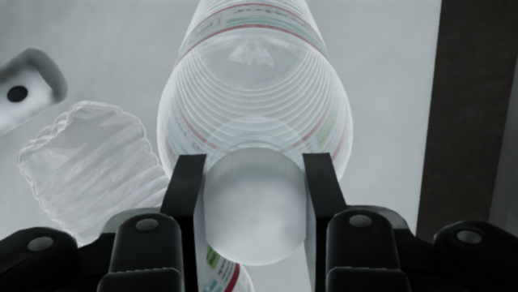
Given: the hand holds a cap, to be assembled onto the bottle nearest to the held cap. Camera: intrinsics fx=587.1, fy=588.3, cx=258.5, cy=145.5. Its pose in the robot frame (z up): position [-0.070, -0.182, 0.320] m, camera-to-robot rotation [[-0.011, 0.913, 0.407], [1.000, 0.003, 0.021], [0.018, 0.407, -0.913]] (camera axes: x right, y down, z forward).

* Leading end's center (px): [255, 197]
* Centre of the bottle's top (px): [255, 184]
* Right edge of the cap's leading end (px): [309, 196]
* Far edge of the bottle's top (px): [256, 230]
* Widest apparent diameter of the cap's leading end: 109 px
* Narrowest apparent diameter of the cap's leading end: 97 px
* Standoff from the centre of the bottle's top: 6.6 mm
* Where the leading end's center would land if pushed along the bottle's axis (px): [255, 185]
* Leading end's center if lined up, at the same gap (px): [255, 196]
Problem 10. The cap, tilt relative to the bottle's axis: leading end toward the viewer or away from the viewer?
Away
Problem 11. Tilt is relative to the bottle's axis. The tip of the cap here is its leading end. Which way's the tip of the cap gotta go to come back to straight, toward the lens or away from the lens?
Toward
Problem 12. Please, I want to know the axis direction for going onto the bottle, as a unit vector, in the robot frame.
[0.00, 0.00, -1.00]
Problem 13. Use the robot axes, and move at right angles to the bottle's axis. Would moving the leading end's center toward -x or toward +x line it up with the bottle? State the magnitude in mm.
-x, 0.2 mm
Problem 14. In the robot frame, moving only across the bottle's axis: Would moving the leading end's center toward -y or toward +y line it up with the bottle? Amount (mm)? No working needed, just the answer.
0.0 mm
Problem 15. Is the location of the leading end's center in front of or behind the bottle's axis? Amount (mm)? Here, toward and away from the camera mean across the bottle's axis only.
Behind, 0.2 mm
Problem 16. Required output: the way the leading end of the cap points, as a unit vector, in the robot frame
[0.04, 0.02, -1.00]
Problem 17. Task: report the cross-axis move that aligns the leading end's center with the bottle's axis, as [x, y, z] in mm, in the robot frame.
[-0.2, 0.0, 0.0]
